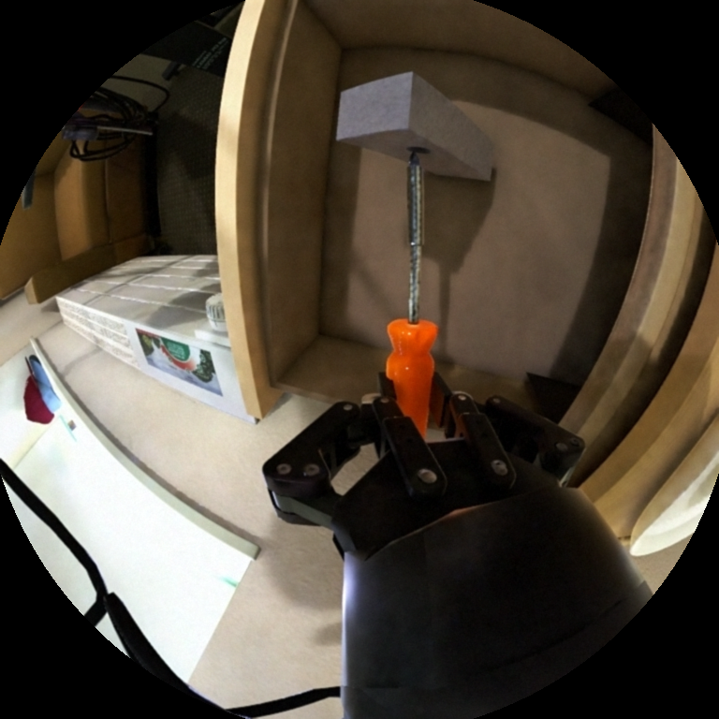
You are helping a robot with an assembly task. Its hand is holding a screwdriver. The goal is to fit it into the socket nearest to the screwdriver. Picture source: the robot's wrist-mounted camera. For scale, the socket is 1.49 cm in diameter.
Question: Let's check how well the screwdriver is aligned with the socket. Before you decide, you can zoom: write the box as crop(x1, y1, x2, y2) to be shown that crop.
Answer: crop(350, 110, 450, 210)
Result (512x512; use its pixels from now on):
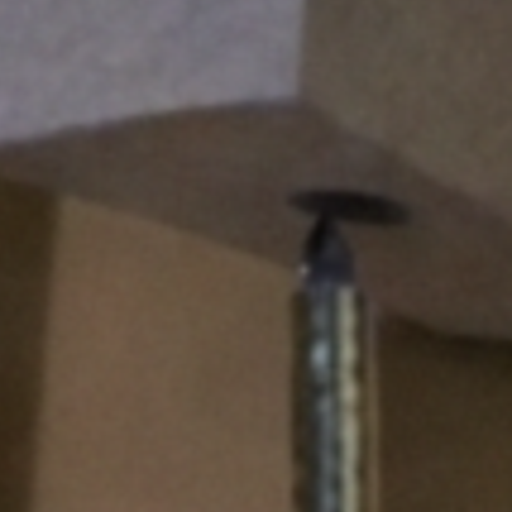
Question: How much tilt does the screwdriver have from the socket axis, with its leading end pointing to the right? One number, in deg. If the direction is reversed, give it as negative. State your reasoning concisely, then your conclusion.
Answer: Leading end at [326, 213]
30 mm back along its center line: [334, 450]
If it were straight, that would be at [300, 455]
The difference has a component of 32.4 px to the right
At about 9.03 px/mm, that's 32.4 / 9.03 = 3.6 mm
Its rear end leans asin(3.6 / 30) = 7° that way, so its leading end points to the left
Answer: -7
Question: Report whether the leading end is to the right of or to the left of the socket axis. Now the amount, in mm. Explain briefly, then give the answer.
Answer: Leading end at [326, 213], socket at [353, 208]
Gap along the axis ≈ 0.3 mm
Pushed straight in, it lands at [326, 211]
Its miss has a component of 26.5 px to the left
Scale that way ≈ 9.12 px/mm
Offset = 26.5 / 9.12 = 2.9 mm
Answer: Left, 2.9 mm
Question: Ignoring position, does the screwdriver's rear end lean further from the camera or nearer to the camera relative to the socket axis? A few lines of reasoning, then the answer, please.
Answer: If it were straight, the screwdriver would be seen about 76° from end-on
It's seen about 66° from end-on
Its rear end leans 76 - 66 = 10° nearer to the camera, so its leading end points further from the camera
Answer: Nearer
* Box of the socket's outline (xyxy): [286, 189, 421, 225]
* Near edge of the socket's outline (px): [356, 192]
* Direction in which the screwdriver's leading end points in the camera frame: [-0.01, -0.93, -0.37]
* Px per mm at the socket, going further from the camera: 2.1
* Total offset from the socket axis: 4.4 mm
